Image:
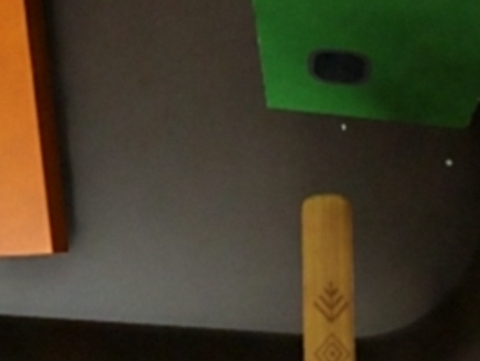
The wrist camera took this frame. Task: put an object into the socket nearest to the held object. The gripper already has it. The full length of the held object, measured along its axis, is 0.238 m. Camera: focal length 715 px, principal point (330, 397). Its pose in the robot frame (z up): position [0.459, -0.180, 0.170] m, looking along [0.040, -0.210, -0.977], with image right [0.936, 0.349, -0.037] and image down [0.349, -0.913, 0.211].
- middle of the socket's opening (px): (339, 68)
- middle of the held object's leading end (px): (326, 201)
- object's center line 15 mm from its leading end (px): (328, 305)
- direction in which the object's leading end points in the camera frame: [-0.02, -1.00, 0.09]
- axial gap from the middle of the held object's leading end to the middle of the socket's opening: 22 mm
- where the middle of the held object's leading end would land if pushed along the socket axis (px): (341, 57)
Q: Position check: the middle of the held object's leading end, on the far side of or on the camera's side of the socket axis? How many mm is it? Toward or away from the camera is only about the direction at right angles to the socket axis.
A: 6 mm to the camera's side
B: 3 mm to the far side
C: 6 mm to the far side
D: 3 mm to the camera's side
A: D
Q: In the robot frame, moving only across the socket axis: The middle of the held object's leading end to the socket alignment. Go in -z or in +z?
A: -z
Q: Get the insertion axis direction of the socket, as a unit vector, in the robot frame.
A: [-0.25, 0.92, -0.30]
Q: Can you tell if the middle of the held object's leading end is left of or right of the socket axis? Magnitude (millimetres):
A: 0 mm
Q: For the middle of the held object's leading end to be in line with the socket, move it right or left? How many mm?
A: 0 mm
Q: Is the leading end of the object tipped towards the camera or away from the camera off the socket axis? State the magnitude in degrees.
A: 0 degrees
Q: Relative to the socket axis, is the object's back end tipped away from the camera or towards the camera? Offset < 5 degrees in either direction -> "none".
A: none
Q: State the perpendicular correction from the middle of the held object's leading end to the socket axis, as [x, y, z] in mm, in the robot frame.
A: [-0.1, -0.9, -2.7]
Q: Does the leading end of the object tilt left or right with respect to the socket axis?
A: left
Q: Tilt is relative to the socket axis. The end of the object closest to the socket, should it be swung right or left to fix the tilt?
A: It should be swung right.
